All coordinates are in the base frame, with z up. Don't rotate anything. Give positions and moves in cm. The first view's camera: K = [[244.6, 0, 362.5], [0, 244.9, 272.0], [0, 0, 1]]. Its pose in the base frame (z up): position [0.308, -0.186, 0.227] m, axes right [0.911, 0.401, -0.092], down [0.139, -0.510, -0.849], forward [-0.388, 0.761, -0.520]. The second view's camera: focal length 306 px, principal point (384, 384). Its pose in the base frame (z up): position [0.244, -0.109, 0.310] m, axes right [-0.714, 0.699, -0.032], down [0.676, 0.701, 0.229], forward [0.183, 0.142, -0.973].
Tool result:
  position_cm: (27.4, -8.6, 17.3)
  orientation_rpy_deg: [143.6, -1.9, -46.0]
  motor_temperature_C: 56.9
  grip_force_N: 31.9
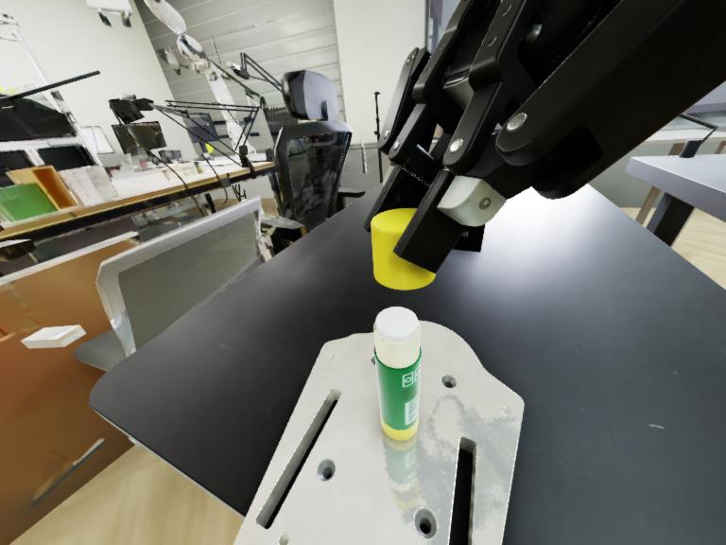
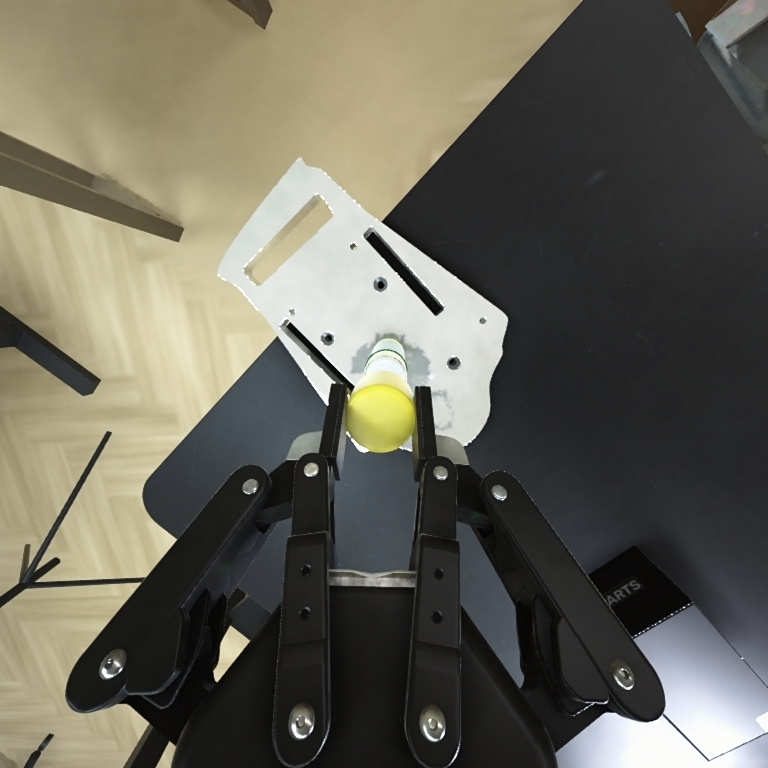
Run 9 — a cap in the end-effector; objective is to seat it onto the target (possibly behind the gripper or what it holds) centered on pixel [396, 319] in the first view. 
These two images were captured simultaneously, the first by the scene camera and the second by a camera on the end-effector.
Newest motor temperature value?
56.9 C
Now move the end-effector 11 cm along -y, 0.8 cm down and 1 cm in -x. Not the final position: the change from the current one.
(-1.0, -11.0, -0.8)
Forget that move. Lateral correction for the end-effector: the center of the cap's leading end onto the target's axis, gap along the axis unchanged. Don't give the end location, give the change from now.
(-0.4, -0.3, 0.0)
